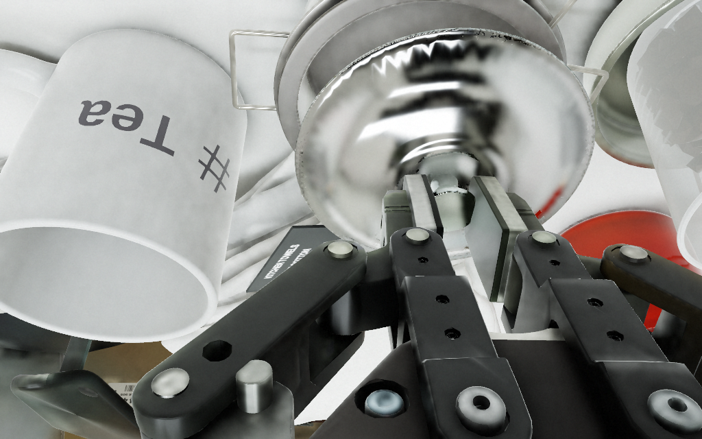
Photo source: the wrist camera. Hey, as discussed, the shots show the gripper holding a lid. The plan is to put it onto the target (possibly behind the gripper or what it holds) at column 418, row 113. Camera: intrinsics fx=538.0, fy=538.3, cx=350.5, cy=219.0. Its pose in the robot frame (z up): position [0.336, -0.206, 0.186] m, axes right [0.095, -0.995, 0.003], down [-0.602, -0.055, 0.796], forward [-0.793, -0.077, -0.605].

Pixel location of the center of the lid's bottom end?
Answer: [441, 166]
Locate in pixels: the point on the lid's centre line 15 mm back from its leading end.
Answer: [446, 197]
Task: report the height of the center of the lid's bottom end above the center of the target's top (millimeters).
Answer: 22
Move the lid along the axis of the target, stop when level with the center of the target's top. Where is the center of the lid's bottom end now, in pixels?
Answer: [434, 121]
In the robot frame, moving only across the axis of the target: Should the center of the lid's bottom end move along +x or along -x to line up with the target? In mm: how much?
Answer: 3 mm +x
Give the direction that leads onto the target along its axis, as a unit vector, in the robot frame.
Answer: [0.00, 0.00, -1.00]
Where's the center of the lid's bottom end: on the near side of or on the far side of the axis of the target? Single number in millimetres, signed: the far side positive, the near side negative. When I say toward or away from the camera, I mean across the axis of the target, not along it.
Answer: 5
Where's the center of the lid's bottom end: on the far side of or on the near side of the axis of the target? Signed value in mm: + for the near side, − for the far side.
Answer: -5
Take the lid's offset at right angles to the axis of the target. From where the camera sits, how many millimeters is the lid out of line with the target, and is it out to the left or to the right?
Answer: 5 mm, to the right
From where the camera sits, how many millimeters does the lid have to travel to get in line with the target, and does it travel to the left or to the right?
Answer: 5 mm, to the left
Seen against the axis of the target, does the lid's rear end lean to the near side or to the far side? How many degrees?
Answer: 7.0° to the near side
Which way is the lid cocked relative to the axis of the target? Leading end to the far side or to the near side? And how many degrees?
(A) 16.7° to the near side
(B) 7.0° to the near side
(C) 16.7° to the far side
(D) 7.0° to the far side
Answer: D
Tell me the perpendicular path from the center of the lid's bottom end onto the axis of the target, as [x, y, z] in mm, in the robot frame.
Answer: [3.1, 6.4, 0.0]
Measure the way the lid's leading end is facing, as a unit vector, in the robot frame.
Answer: [-0.12, -0.02, -0.99]
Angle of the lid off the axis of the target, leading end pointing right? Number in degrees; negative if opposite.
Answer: -1.2
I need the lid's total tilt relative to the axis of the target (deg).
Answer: 7.1
